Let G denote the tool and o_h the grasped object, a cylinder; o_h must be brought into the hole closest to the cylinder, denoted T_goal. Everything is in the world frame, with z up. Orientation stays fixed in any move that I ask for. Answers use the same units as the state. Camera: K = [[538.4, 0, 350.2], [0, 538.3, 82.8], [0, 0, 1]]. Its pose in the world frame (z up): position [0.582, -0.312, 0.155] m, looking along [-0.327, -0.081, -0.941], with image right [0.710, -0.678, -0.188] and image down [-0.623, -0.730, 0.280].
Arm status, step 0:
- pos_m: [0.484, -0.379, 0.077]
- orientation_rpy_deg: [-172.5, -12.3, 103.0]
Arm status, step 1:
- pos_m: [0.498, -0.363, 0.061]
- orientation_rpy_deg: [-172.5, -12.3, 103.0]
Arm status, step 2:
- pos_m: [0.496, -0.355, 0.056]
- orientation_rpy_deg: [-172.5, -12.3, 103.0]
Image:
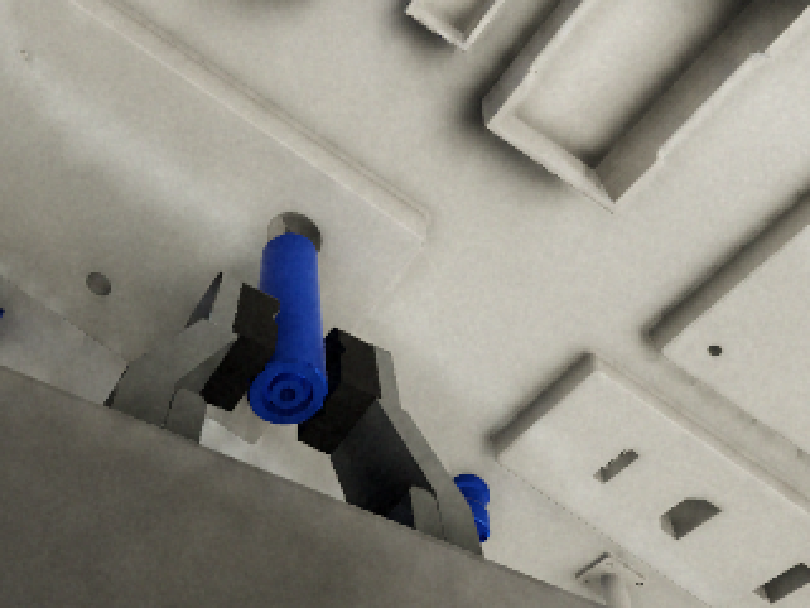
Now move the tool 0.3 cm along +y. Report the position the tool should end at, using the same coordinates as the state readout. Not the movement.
[0.496, -0.352, 0.056]
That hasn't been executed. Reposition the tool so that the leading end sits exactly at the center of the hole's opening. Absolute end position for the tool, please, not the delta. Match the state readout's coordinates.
[0.498, -0.353, 0.051]
